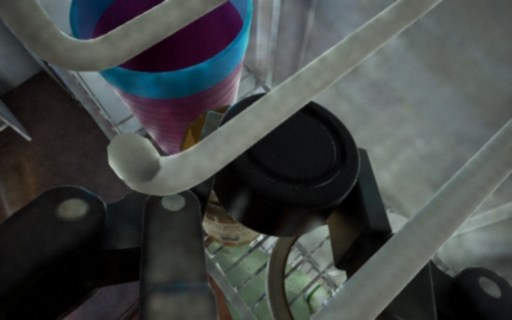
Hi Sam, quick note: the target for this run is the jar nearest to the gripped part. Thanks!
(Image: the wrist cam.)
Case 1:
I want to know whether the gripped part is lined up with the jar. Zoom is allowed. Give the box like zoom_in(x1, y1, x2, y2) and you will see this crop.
zoom_in(110, 10, 420, 320)
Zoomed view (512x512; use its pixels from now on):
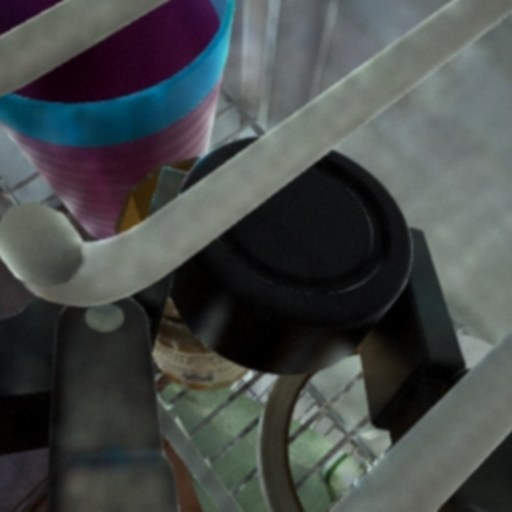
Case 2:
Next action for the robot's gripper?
Swing the gripped part's top 9.6° left and 13.7° to the near side, pivoting on its leading end. Shift the gripped part 17 mm left and 16 mm to the far side. Then push it straight on.
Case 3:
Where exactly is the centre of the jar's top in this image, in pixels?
(195, 225)
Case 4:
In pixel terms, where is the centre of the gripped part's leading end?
(272, 276)
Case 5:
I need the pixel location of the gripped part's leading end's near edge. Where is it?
(278, 376)
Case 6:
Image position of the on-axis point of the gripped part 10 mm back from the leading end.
(286, 247)
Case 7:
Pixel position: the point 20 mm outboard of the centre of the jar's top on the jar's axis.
(191, 181)
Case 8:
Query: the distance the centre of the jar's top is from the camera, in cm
12.7 cm
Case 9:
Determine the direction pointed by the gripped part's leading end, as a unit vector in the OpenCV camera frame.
[-0.21, 0.59, 0.78]
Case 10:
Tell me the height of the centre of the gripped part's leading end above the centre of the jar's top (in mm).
10
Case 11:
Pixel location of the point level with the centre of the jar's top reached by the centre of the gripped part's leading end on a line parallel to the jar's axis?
(268, 293)
